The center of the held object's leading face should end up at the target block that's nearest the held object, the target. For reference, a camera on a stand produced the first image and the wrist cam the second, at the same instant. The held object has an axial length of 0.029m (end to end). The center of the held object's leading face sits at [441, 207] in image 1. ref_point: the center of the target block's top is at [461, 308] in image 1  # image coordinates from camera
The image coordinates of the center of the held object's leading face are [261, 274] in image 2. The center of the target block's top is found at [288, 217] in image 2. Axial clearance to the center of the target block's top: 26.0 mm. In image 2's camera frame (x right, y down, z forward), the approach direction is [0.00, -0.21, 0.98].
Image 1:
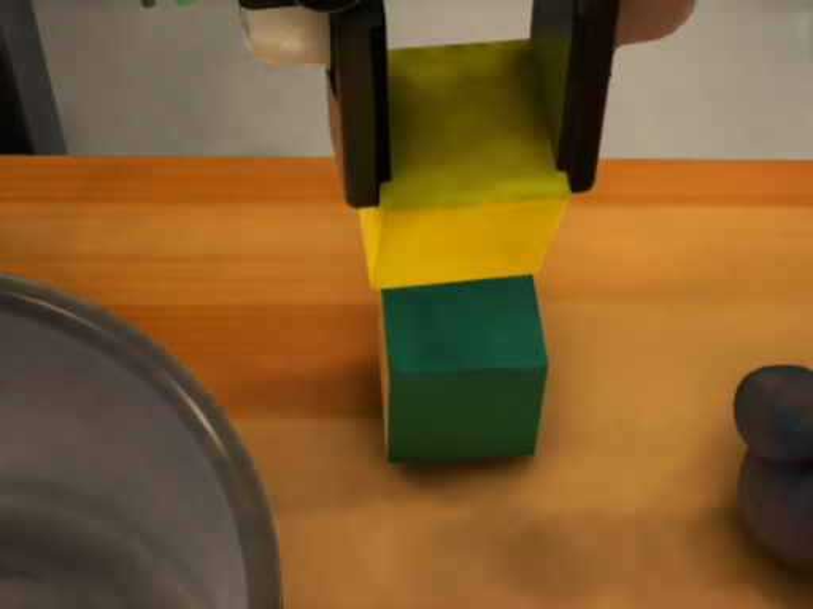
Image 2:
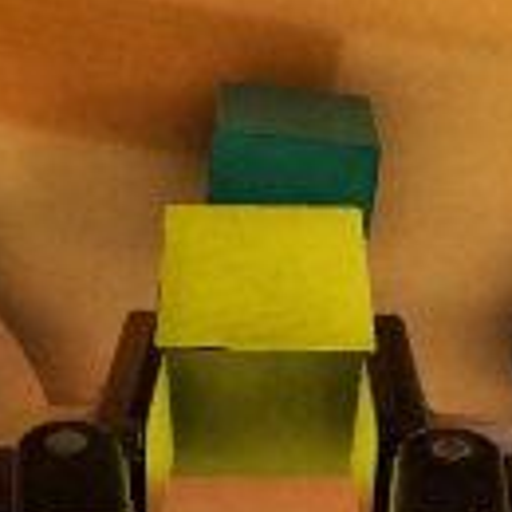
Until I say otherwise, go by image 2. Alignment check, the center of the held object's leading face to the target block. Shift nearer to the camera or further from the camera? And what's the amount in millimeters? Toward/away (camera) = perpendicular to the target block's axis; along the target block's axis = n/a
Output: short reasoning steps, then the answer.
Image 2: leading end at [261, 274], target block at [288, 217]
Image 1: leading end at [441, 207], target block at [461, 308]
Let g be the gap along the axis, d the offset away from image 2's camera, and s the offset to the right in image 2
s ≈ -4.4 mm
In image 2 it looks 8.8 mm out along the axis: 0.4 g + 0.92 d + 0.02 s = 8.8
In image 1 it looks 17.1 mm out along the axis: 0.65 g - 0.73 d + 0.2 s = 17.1
Solving: g = 25.9 mm, d = -1.6 mm
Answer: 1.6 mm further
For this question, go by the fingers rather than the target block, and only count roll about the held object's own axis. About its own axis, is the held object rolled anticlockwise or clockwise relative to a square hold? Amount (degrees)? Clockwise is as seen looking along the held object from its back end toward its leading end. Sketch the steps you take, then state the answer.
Across its leading end, its midline runs from [167, 272] to [354, 274]
Square in the fingers, that would run from [167, 272] to [354, 275]
So it's rolled about 0°
Answer: 0°
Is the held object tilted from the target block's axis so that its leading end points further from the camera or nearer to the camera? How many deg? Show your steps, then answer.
Leading end at [261, 274]
20 mm back along its center line: [262, 369]
If it were straight, that would be at [259, 336]
The difference has a component of 36.8 px further from the camera
At about 6.06 px/mm, that's 36.8 / 6.06 = 6.1 mm
Its back end leans asin(6.1 / 20) = 18° that way, so its leading end points nearer to the camera
Answer: 18° nearer
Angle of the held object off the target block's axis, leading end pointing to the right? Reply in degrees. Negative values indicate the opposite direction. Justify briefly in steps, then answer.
Leading end at [261, 274]
20 mm back along its center line: [262, 369]
If it were straight, that would be at [259, 336]
The difference has a component of 2.9 px to the right
At about 7.08 px/mm, that's 2.9 / 7.08 = 0.4 mm
Its back end leans asin(0.4 / 20) = 1° that way, so its leading end points to the left
Answer: -1
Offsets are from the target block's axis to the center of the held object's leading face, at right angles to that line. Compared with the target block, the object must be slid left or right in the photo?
Right
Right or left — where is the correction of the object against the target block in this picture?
Right
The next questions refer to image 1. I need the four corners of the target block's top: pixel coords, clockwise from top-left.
[377, 253], [529, 246], [550, 366], [387, 374]
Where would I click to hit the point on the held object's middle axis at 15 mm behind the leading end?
[452, 166]
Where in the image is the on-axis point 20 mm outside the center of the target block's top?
[466, 234]
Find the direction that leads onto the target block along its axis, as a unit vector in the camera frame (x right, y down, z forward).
[-0.02, 0.65, 0.76]
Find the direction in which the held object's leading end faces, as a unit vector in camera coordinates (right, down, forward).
[-0.09, 0.39, 0.91]
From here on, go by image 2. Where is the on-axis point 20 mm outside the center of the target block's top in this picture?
[289, 266]
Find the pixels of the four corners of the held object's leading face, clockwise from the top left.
[165, 202], [361, 204], [348, 337], [169, 336]
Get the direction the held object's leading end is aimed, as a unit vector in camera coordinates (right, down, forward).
[-0.02, -0.49, 0.87]
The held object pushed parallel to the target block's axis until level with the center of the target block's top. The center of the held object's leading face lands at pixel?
[262, 208]
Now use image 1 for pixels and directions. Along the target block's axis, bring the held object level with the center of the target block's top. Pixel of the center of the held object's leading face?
[436, 305]
